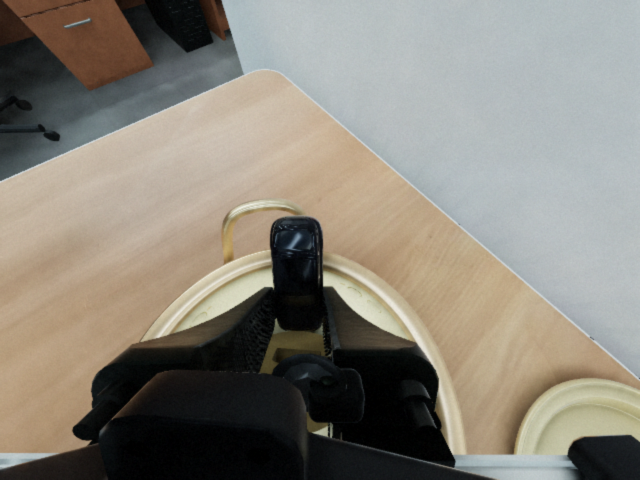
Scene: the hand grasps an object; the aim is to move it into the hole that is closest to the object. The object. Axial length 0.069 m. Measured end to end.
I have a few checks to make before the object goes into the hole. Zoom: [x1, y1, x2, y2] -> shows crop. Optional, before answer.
[170, 190, 400, 420]
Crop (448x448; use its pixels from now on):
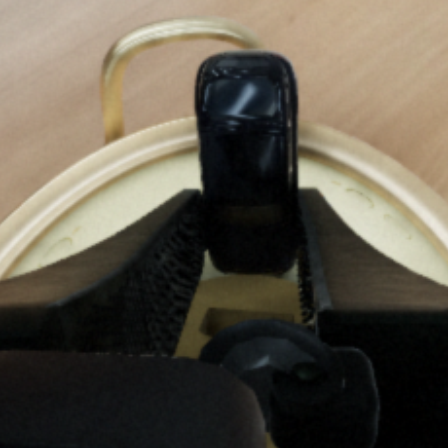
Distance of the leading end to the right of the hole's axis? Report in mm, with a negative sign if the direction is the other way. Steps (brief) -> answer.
Leading end at [255, 270], hole at [248, 324]
Gap along the axis ≈ 17.8 mm
Pushed straight in, it lands at [251, 325]
Its miss has a component of 2.4 px to the right
Scale that way ≈ 3.2 px/mm
Offset = 2.4 / 3.2 = 0.7 mm
Answer: 0.7
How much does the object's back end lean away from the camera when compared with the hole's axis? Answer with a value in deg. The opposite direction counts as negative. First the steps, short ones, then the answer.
If it were straight, the object would be seen about 63° from end-on
It's seen about 52° from end-on
Its back end leans 63 - 52 = 11° nearer to the camera, so its leading end points further from the camera
Answer: -11
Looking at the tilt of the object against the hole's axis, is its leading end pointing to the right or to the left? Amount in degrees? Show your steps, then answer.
Leading end at [255, 270]
50 mm back along its center line: [249, 116]
If it were straight, that would be at [267, 110]
The difference has a component of 17.5 px to the left
At about 3.43 px/mm, that's 17.5 / 3.43 = 5.1 mm
Its back end leans asin(5.1 / 50) = 6° that way, so its leading end points to the right
Answer: right, 6°
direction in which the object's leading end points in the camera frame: [0.01, 0.97, 0.25]
